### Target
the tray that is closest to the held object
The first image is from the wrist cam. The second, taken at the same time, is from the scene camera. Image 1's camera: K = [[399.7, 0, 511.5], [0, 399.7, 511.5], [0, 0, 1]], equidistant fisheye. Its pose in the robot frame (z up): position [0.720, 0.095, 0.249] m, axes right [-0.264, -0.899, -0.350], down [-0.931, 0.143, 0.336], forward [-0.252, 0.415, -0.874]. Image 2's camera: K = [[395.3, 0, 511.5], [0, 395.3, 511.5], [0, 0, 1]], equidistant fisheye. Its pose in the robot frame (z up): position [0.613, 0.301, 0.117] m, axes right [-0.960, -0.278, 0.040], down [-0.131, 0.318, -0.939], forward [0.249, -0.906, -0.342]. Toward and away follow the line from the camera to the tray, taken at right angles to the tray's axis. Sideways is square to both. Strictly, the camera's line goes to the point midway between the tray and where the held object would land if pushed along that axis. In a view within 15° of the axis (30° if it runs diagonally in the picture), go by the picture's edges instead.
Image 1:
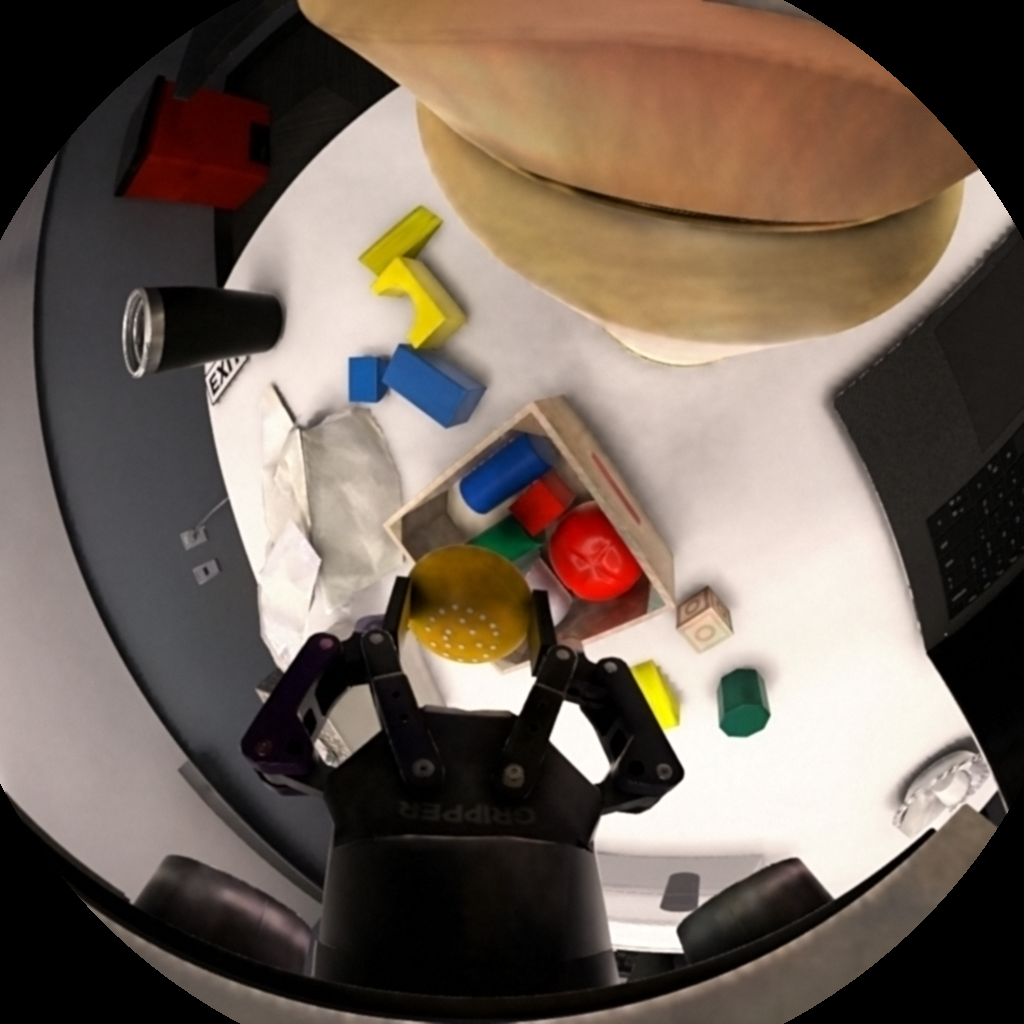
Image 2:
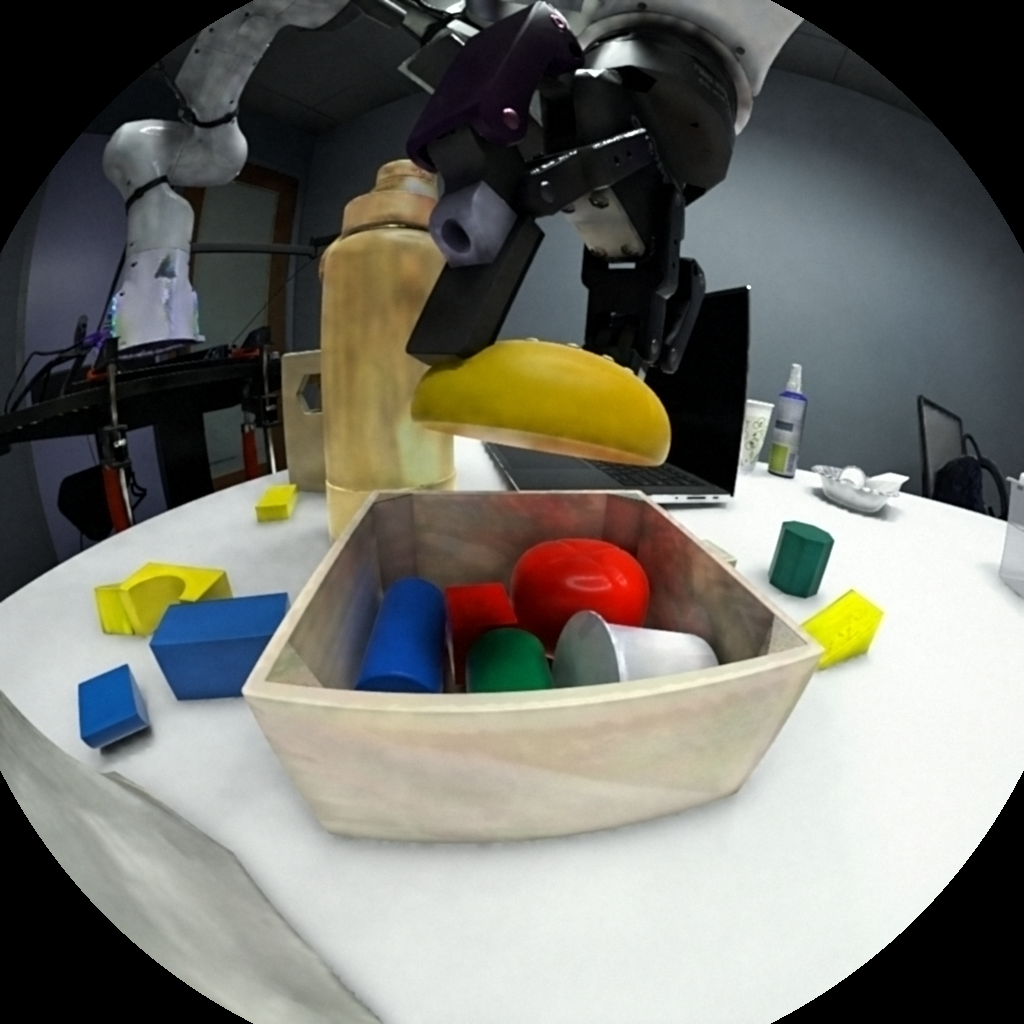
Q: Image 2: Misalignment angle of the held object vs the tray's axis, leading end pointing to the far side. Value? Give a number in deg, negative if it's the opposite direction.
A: -14
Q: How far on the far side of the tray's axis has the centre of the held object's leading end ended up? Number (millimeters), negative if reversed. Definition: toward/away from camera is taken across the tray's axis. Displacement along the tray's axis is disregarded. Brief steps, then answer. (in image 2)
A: Image 2: leading end at (537, 444), tray at (533, 549)
Image 1: leading end at (468, 601), tray at (515, 564)
Let g be the gap along the axis, d the offset away from image 2's camera, and s the offset to the right in image 2
s ≈ -0.7 mm
In image 2 it looks 26.7 mm out along the axis: 0.9 g + 0.43 d = 26.7
In image 1 it looks 29.2 mm out along the axis: 0.56 g - 0.72 d + 0.41 s = 29.2
Solving: g = 35.9 mm, d = -13.0 mm
Answer: -13.0
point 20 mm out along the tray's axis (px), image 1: (501, 581)
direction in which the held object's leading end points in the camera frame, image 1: [0.10, -0.34, 0.94]
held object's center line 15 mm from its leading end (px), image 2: (546, 388)
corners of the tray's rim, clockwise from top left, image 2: (379, 492), (636, 493), (809, 644), (263, 681)
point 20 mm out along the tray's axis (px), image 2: (536, 488)
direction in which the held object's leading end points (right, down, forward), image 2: [-0.16, 0.98, 0.12]
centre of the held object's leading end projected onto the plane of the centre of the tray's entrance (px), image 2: (529, 568)
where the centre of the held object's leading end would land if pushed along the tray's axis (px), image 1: (495, 569)
